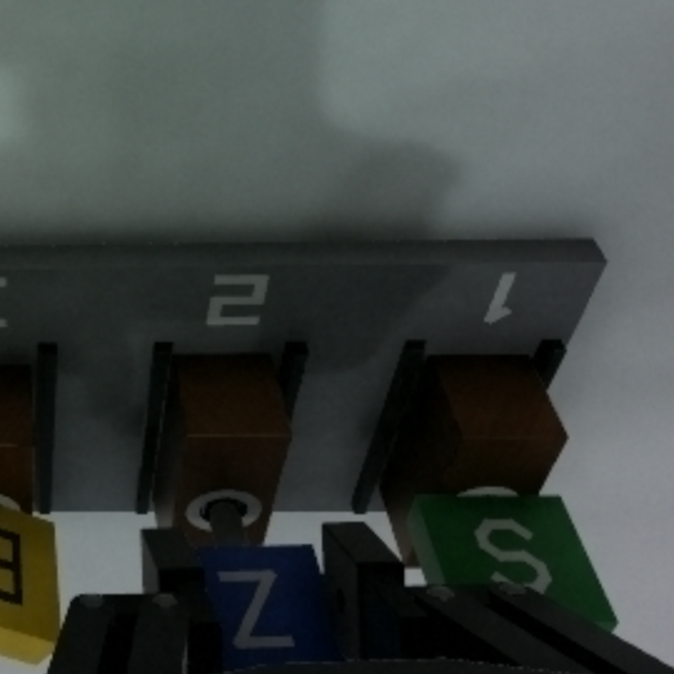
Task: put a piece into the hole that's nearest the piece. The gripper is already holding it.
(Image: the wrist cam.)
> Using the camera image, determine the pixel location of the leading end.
(222, 508)

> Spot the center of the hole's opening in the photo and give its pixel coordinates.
(223, 511)

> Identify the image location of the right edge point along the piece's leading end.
(236, 505)

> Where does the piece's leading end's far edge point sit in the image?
(224, 516)

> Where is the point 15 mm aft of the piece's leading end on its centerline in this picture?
(241, 580)

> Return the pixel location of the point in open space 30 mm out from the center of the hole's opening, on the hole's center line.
(255, 672)

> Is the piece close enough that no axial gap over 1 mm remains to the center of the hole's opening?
yes

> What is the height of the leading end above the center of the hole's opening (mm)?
0.6

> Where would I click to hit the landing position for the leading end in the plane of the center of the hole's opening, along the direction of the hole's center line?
(221, 505)

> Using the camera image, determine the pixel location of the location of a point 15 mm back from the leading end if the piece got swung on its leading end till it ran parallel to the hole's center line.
(237, 584)

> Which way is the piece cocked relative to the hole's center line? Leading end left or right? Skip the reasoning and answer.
left

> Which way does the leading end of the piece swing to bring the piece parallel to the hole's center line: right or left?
right

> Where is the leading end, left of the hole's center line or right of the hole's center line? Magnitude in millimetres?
0.2 mm left

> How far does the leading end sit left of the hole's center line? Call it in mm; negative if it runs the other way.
0.2

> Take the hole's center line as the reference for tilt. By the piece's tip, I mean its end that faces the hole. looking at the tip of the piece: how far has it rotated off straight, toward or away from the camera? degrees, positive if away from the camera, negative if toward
+4°

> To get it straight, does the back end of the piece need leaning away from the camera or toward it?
Away from the camera

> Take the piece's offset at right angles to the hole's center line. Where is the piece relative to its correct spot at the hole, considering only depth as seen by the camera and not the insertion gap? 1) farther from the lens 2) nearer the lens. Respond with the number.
2
